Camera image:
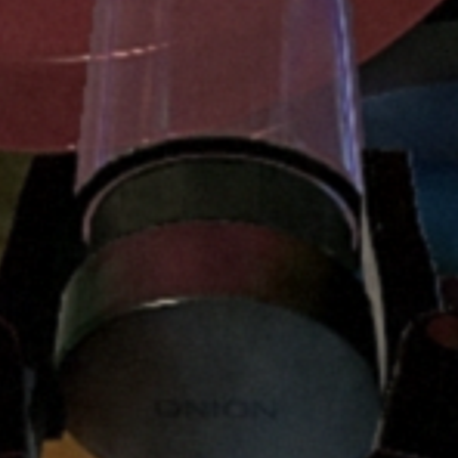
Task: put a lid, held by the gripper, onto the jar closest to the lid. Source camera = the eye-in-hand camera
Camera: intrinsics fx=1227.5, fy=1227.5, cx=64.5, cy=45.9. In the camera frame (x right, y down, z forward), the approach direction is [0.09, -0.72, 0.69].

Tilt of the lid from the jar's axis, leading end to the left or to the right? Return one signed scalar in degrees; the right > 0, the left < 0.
0
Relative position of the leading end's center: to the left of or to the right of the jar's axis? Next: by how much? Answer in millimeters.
0.2 mm left
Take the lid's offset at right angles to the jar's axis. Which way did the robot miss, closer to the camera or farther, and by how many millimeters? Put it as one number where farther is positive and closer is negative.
+3.1 mm
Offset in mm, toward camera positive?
-3.1 mm
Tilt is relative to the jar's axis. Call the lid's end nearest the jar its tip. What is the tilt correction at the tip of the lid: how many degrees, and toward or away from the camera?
7° toward the camera
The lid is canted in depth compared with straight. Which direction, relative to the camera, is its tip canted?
Away from the camera
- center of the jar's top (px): [217, 296]
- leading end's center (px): [215, 328]
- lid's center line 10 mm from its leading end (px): [214, 389]
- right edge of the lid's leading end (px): [377, 335]
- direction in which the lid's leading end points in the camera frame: [0.11, -0.62, 0.77]
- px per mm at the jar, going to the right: 7.3
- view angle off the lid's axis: 51°
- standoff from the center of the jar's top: 3.2 mm
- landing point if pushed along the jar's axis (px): [216, 308]
